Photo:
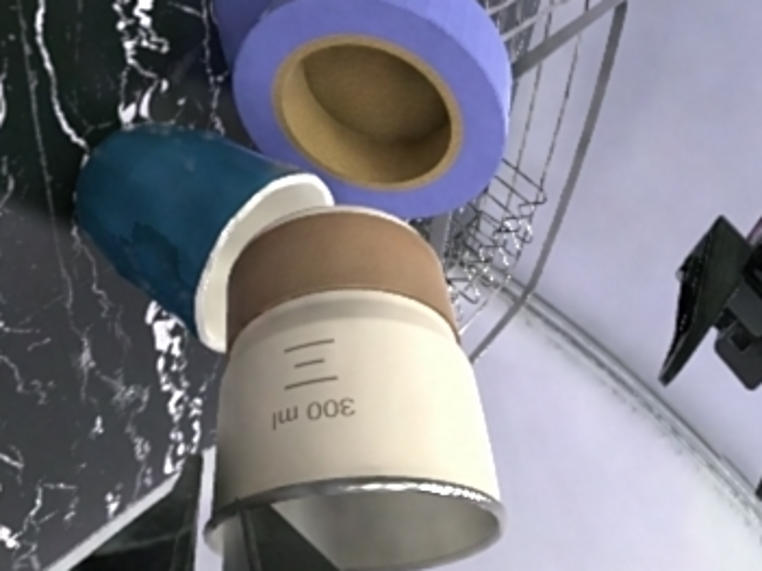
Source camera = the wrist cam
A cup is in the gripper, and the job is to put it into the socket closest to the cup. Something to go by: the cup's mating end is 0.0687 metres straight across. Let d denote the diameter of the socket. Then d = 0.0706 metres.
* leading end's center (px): (333, 276)
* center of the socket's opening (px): (365, 118)
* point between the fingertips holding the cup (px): (211, 507)
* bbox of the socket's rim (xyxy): [282, 44, 451, 183]
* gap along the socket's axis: 89 mm
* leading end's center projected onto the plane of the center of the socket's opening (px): (389, 120)

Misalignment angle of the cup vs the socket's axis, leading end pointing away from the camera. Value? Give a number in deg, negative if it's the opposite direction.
6.7

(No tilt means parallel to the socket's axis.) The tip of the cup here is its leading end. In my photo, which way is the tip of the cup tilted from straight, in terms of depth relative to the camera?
Away from the camera

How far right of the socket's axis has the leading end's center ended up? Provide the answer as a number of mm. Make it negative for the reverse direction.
9

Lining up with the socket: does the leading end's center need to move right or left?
left

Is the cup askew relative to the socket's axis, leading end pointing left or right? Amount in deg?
left, 20.7 deg

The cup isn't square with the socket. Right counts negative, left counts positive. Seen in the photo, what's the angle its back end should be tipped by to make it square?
20.7°

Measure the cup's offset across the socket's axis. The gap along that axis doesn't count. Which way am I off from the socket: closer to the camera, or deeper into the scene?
Closer to the camera.

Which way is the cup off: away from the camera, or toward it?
toward
